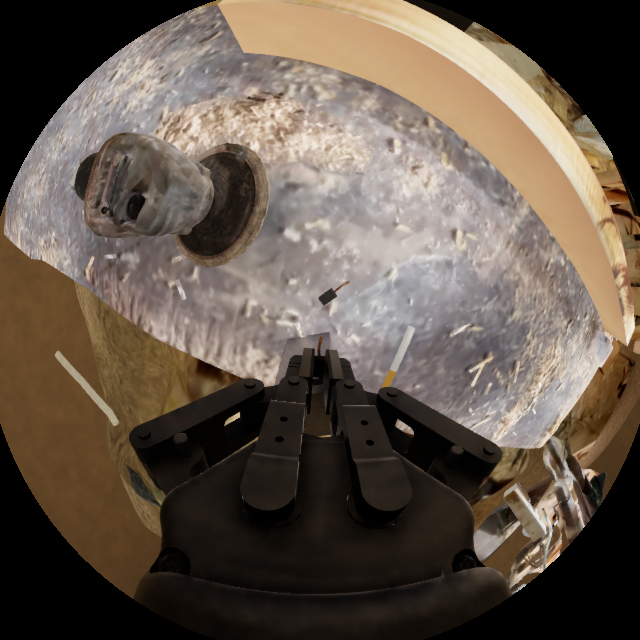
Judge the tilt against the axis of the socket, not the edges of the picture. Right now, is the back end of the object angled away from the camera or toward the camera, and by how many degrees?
Toward the camera, 5.4 degrees
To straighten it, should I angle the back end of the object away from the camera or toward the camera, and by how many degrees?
Away from the camera, 5.4 degrees
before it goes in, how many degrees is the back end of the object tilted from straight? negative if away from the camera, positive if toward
+5.4°
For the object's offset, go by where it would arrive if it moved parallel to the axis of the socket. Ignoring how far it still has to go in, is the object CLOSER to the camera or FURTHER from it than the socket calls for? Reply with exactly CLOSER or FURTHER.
FURTHER
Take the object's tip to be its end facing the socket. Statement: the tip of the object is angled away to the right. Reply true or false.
false
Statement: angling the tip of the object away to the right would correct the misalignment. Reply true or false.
true
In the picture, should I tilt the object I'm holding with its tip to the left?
No
